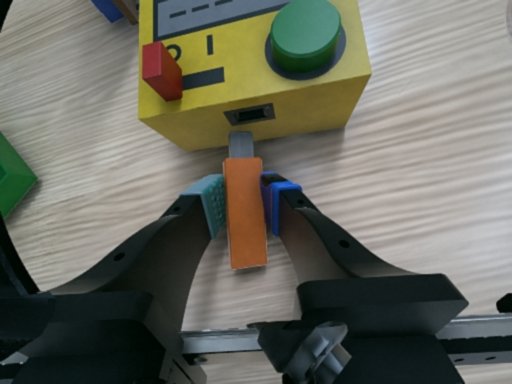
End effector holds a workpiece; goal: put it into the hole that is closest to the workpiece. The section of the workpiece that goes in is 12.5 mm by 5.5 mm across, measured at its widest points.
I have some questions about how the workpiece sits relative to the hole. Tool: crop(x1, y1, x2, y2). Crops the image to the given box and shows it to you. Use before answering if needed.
crop(150, 90, 300, 240)
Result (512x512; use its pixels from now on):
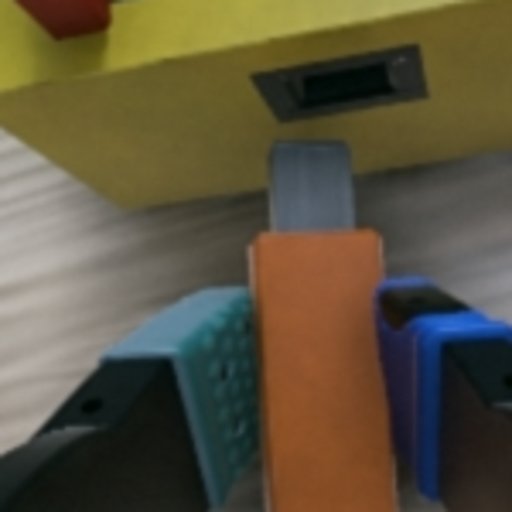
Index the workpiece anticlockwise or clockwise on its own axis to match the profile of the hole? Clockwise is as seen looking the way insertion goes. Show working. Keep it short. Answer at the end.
Across its leading end, its midline runs from (267, 143) to (346, 143)
Matched to the hole, that would run from (269, 147) to (347, 139)
So it's rolled about 23° clockwise
So: Anticlockwise
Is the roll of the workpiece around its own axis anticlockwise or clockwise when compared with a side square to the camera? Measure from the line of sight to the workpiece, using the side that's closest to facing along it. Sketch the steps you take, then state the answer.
Across its leading end, its midline runs from (267, 143) to (346, 143)
Square to the camera, that would run from (267, 145) to (347, 141)
So it's rolled about 10° clockwise
So: Clockwise
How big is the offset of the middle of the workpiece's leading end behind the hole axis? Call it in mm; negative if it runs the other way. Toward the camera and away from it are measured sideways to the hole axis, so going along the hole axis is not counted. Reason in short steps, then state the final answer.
Leading end at (307, 143), hole at (342, 86)
Gap along the axis ≈ 4.6 mm
Pushed straight in, it lands at (305, 116)
Its miss has a component of 26.7 px away from the viewer
Scale that way ≈ 3.41 px/mm
Offset = 26.7 / 3.41 = 7.8 mm
So: +7.8
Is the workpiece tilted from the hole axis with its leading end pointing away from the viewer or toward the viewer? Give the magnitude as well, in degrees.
13 degrees toward
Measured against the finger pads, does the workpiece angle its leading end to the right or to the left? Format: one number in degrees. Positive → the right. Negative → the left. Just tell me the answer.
0
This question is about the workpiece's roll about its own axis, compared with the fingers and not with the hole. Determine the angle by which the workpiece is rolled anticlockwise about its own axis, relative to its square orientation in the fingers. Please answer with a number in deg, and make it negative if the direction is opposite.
-14
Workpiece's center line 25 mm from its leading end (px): (317, 304)
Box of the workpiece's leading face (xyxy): [265, 139, 350, 148]
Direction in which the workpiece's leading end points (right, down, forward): [-0.06, -1.00, -0.05]
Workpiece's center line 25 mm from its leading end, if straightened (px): (319, 299)
